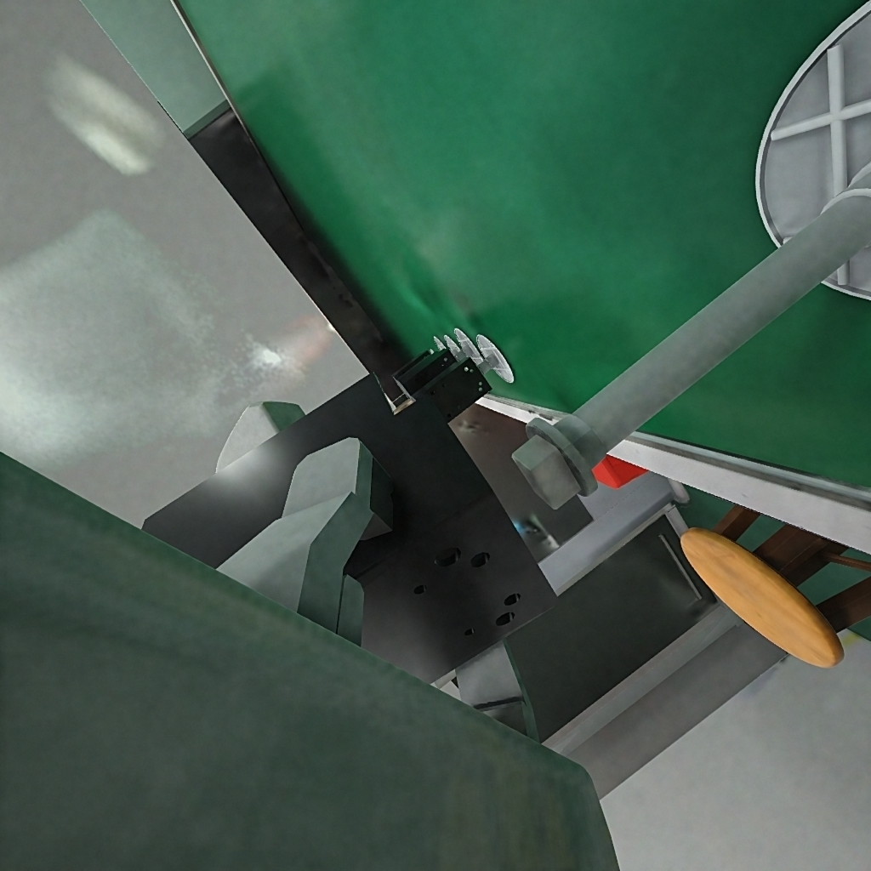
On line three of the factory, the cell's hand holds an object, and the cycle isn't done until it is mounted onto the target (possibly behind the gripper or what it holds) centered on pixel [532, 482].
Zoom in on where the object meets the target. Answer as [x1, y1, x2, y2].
[310, 360, 590, 640]
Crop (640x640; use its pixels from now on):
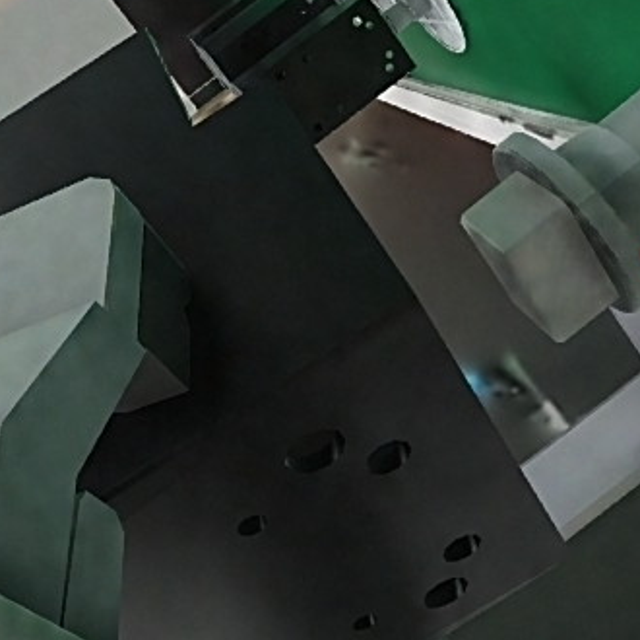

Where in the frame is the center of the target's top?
(507, 281)

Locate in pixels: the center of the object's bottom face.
(426, 325)

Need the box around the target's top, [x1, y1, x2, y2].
[454, 213, 562, 351]

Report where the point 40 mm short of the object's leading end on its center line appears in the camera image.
(166, 490)

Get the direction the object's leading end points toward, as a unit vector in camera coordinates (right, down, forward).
[0.84, -0.54, -0.02]

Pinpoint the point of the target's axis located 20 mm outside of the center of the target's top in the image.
(388, 373)

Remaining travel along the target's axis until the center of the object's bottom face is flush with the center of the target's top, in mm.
12 mm

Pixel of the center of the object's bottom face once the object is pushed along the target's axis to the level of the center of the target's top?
(501, 267)

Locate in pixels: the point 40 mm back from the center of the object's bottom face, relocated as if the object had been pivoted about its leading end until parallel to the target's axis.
(180, 514)

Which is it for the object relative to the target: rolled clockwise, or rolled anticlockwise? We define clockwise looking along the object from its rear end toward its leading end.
Clockwise

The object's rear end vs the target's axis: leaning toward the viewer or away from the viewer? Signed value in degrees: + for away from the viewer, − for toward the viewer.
0

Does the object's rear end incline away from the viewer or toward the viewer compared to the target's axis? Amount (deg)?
0°

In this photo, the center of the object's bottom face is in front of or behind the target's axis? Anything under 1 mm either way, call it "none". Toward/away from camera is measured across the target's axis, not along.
In front

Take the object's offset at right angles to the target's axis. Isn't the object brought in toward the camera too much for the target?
Yes

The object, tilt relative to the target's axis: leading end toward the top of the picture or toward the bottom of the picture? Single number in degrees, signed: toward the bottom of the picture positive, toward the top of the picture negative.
5
